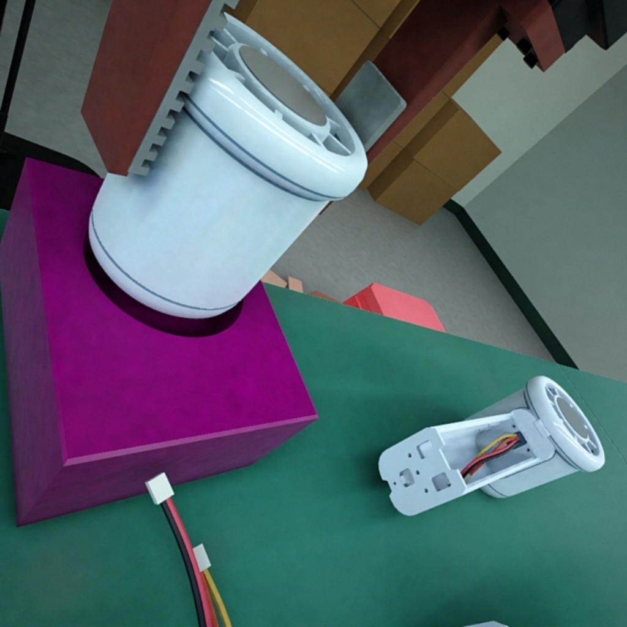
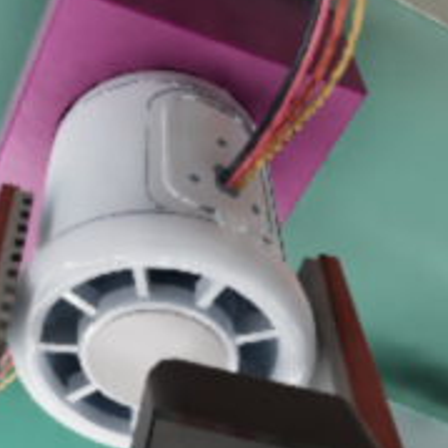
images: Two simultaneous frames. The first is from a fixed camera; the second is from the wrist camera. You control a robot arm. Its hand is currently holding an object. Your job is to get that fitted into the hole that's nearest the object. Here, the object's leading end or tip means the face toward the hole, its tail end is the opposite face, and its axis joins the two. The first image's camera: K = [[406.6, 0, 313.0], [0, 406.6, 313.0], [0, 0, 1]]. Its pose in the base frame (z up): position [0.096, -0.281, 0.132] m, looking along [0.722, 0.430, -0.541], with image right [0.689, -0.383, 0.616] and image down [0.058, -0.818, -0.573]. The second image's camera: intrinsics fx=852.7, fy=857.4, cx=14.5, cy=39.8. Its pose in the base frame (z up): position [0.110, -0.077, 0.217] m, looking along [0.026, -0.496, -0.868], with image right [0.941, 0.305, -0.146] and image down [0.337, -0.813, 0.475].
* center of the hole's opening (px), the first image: (172, 268)
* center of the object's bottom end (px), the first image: (170, 259)
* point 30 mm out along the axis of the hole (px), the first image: (218, 200)
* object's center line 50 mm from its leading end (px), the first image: (254, 132)
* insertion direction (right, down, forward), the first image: [-0.62, 0.57, 0.54]
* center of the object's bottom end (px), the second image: (156, 152)
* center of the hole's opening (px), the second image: (154, 158)
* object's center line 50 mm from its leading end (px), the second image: (157, 304)
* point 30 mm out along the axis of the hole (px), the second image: (154, 241)
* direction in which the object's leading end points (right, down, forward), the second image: [0.14, -0.48, 0.87]
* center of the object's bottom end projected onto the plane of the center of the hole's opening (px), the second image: (156, 149)
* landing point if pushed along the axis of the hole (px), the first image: (168, 261)
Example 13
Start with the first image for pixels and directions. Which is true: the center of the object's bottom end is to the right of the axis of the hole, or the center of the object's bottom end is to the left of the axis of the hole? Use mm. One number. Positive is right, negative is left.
-2.1
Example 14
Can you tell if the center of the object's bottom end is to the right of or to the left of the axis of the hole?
left
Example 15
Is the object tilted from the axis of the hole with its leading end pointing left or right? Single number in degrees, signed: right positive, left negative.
-0.3
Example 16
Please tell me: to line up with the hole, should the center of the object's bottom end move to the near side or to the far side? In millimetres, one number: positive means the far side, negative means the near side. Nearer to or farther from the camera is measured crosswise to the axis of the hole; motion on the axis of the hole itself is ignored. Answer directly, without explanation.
-1.8
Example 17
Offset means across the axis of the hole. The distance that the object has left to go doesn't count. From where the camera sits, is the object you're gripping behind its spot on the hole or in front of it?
Behind
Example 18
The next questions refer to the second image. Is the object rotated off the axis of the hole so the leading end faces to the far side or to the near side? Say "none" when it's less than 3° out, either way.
none
